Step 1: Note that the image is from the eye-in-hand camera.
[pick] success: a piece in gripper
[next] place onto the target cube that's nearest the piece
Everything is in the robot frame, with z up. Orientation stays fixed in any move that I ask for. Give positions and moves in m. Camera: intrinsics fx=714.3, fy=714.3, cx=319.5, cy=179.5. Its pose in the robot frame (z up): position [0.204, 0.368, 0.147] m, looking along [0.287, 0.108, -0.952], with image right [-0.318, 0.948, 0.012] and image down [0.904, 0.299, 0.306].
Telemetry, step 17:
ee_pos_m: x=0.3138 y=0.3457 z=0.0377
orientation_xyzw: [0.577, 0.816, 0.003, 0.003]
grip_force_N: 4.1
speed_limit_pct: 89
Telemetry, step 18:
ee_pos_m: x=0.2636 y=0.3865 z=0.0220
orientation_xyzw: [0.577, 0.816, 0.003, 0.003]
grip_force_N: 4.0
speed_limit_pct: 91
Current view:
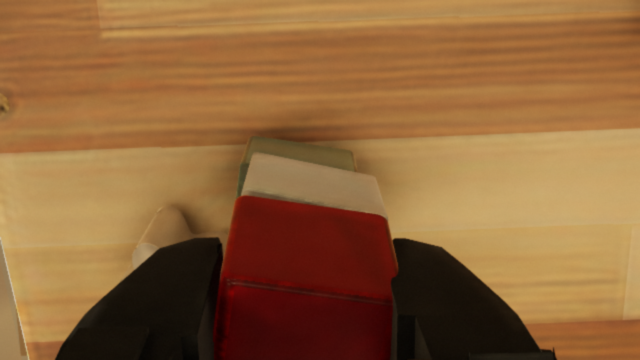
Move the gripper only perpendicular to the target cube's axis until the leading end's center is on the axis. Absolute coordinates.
x=0.2653 y=0.3871 z=0.0220
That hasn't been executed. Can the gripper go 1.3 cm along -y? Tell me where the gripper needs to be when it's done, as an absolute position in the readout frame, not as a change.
x=0.2636 y=0.3735 z=0.0220
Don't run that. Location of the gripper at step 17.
x=0.3138 y=0.3457 z=0.0377
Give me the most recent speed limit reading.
91%
